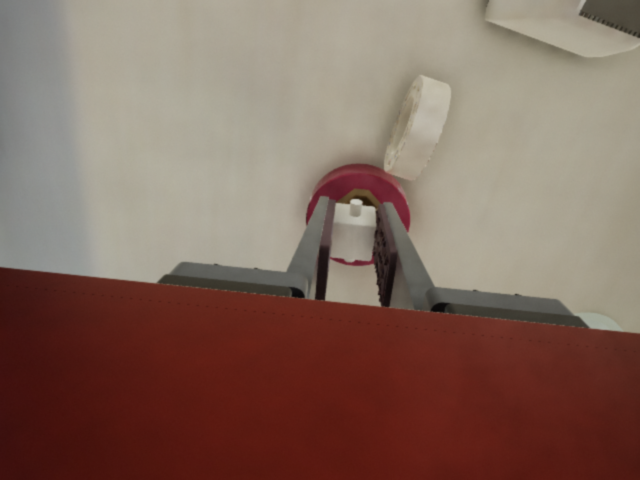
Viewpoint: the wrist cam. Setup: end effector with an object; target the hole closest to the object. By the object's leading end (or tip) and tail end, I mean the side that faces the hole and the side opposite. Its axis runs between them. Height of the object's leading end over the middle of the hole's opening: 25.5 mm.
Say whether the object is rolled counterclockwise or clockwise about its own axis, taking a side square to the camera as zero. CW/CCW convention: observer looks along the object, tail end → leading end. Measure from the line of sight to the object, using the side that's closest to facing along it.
clockwise
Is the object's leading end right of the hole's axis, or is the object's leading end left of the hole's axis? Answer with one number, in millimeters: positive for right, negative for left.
-2.0
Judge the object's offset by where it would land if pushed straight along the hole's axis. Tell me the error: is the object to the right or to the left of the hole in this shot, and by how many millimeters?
To the left, 2.0 millimeters
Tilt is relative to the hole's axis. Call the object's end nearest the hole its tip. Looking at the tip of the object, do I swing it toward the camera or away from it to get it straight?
Away
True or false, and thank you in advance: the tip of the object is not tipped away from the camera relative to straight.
True
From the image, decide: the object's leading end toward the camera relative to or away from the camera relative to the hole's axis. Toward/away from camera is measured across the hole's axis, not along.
toward
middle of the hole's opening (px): [357, 222]
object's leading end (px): [353, 221]
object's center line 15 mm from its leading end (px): [352, 240]
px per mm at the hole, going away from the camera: 1.8
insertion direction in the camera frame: [0.09, -0.49, 0.87]
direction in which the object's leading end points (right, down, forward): [0.09, -0.54, 0.84]
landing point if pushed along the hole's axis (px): [353, 197]
